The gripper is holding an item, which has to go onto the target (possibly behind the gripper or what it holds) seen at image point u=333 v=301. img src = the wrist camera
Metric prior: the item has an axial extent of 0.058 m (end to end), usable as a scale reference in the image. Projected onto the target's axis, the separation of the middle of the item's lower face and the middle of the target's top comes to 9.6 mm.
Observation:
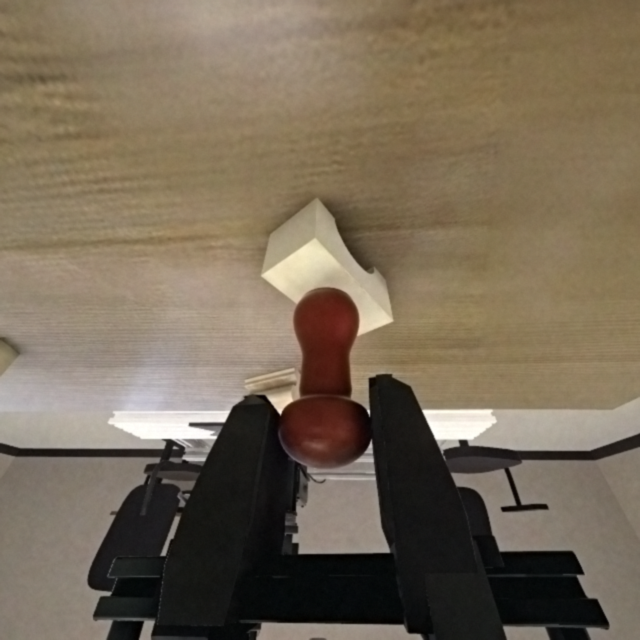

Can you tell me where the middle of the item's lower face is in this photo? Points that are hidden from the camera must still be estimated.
(326, 304)
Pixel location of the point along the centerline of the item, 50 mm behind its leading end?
(324, 436)
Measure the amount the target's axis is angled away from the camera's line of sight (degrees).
47°
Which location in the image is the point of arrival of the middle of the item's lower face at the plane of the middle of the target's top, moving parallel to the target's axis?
(326, 287)
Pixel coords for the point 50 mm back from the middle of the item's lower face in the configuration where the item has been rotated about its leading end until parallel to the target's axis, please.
(325, 434)
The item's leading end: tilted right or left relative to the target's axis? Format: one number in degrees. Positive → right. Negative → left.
0
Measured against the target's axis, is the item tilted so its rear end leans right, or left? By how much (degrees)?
0°
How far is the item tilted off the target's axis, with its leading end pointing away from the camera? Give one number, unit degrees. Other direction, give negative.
-3
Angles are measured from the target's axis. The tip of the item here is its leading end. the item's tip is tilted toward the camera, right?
yes
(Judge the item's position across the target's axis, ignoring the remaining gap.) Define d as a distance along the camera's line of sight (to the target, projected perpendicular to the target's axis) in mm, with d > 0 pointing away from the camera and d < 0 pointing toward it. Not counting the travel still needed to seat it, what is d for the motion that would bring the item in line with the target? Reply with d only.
8.3
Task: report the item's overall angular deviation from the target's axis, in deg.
3°
